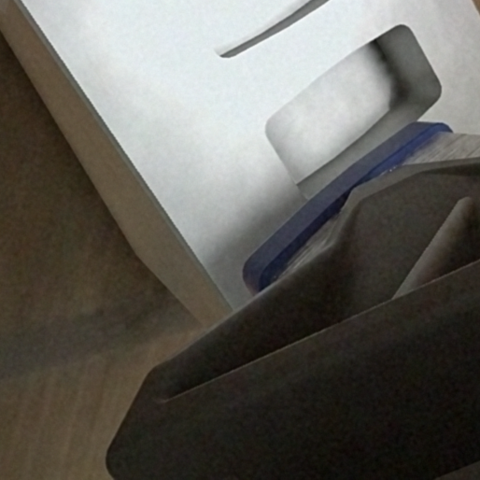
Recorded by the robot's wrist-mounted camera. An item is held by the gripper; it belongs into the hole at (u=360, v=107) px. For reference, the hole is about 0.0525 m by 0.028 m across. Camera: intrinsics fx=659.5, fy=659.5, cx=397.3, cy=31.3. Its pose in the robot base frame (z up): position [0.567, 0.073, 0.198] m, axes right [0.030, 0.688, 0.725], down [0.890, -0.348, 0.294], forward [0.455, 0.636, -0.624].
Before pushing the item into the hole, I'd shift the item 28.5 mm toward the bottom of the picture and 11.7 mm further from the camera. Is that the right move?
No. That move goes the wrong way. Move the item 28.5 mm toward the top of the picture and 11.7 mm further from the camera. Then guide it straight in.
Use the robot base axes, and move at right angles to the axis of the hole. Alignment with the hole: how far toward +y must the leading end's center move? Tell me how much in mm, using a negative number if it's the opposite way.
+25.7
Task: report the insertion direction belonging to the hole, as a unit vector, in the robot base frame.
[0.45, 0.13, -0.88]
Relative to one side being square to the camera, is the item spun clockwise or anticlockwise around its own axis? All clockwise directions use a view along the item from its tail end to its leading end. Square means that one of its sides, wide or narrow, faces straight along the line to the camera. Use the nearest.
Clockwise
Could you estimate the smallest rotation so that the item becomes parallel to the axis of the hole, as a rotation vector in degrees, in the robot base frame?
[-1, 0, -1]
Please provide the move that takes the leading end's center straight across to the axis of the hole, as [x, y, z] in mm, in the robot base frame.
[-16.5, 25.7, -4.5]
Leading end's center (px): [359, 229]
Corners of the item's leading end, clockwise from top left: [228, 262], [412, 110], [465, 203], [298, 365]
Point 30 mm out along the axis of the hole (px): [423, 108]
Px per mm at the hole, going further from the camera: 3.2
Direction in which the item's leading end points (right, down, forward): [-0.52, 0.08, 0.85]
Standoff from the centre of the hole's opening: 29.5 mm
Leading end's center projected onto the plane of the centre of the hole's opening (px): [303, 211]
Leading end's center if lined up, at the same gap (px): [422, 108]
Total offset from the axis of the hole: 30.8 mm
